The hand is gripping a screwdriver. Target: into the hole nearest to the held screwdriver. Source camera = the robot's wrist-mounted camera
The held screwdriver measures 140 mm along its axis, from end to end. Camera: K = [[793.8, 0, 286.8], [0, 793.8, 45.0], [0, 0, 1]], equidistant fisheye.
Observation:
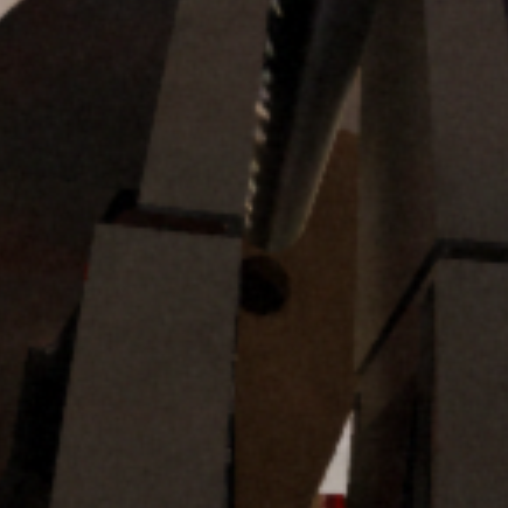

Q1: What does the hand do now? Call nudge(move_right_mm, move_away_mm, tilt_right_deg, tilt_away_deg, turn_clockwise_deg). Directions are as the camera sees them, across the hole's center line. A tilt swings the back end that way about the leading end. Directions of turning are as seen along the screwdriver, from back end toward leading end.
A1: nudge(0.3, 0.4, -1, -2, 0)
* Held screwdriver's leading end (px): (270, 218)
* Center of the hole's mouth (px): (260, 284)
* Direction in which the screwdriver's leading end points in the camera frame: [-0.11, 0.62, 0.78]
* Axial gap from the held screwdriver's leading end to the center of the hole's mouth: 28.8 mm
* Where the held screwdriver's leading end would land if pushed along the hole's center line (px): (258, 286)
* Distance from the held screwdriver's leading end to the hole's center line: 0.5 mm
